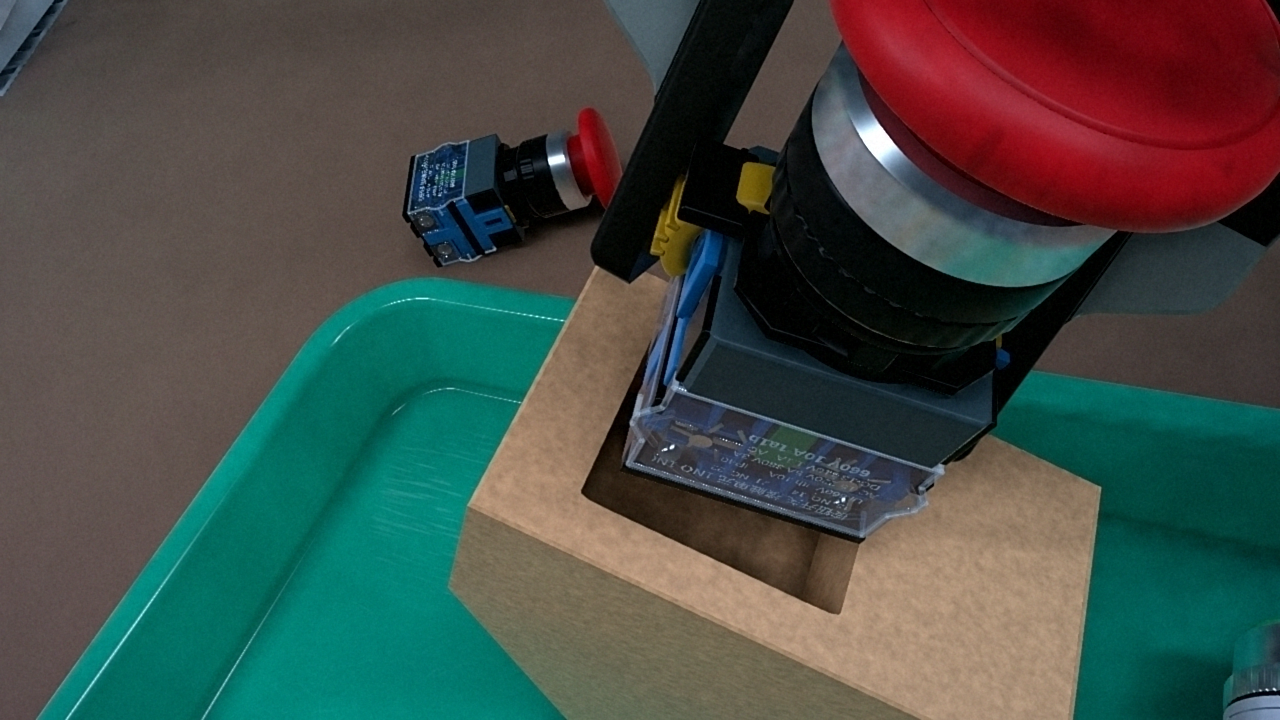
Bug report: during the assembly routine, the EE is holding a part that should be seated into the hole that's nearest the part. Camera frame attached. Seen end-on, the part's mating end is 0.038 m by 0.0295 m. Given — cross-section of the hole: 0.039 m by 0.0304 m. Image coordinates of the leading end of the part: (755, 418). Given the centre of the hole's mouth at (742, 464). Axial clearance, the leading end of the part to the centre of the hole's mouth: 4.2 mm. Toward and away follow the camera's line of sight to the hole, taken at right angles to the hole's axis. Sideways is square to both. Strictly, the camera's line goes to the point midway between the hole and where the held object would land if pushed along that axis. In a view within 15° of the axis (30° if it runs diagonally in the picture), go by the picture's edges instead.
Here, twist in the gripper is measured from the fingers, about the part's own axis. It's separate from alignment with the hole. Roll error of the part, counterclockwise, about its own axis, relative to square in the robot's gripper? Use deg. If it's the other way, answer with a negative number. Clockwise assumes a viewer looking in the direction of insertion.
16
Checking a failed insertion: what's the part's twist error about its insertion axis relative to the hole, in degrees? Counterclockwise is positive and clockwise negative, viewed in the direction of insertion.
9°
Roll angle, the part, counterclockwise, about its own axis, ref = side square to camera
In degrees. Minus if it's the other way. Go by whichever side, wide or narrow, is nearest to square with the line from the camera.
24
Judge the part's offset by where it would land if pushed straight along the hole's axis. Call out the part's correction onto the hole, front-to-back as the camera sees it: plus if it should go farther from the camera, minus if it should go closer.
-5 mm
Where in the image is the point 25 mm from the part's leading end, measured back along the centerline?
(824, 329)
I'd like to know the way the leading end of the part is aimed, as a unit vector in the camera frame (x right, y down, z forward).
[-0.23, 0.48, 0.84]
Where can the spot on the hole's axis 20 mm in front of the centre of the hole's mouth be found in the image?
(794, 402)
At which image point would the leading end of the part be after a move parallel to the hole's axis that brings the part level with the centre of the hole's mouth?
(746, 430)
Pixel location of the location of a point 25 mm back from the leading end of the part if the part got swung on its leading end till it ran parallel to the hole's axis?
(824, 329)
